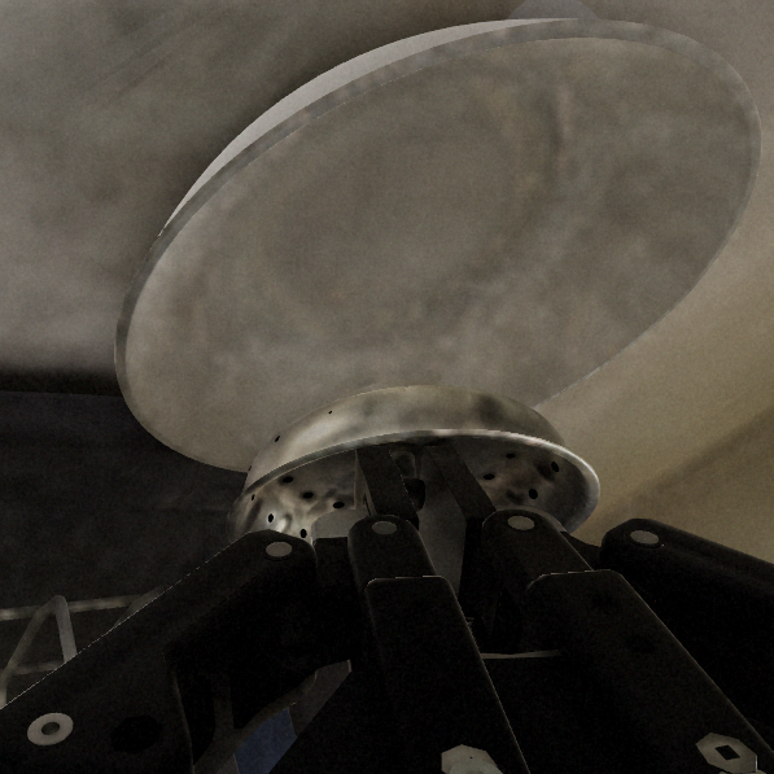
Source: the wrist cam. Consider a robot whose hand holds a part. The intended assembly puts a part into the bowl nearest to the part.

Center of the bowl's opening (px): [425, 326]
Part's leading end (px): [393, 426]
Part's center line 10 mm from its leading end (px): [398, 464]
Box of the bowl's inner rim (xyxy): [128, 41, 742, 468]
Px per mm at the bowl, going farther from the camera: 2.3
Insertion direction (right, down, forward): [-0.25, -0.89, 0.38]
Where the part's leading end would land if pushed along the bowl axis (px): [375, 377]
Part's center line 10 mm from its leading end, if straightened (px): [406, 464]
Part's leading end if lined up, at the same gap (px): [446, 378]
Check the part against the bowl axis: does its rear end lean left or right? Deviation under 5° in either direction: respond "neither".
Left
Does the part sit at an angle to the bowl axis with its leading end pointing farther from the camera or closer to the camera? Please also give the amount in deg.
7.1° farther
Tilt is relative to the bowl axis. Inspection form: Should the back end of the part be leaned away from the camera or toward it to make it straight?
The back end should be leaned 7.1° away from the camera.
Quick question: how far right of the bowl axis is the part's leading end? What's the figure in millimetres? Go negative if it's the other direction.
-15
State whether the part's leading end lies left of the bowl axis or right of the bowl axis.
Left
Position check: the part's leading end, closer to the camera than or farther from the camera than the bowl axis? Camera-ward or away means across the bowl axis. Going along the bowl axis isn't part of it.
Farther
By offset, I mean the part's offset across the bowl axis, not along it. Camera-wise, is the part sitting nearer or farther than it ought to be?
farther
